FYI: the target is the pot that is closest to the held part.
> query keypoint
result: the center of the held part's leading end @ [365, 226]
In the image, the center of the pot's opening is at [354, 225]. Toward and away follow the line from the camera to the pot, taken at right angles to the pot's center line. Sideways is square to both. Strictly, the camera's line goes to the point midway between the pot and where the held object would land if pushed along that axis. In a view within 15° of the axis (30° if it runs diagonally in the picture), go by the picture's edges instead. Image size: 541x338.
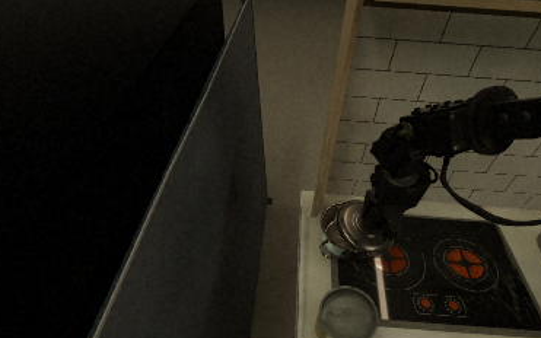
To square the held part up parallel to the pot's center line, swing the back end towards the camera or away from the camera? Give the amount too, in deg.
1.8° away
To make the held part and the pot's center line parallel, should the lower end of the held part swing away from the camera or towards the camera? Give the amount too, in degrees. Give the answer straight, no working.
1.8° towards
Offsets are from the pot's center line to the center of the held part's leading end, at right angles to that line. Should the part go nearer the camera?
No
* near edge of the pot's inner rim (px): [345, 248]
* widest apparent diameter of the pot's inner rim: 64 px
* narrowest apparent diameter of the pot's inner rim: 47 px
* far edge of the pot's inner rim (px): [361, 204]
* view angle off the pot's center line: 41.8°
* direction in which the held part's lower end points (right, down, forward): [-0.25, 0.55, 0.79]
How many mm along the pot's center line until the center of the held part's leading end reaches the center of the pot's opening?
Can't tell exactly from this far: probably 0 to 50 mm. A closer look would help.
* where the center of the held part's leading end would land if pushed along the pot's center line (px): [362, 234]
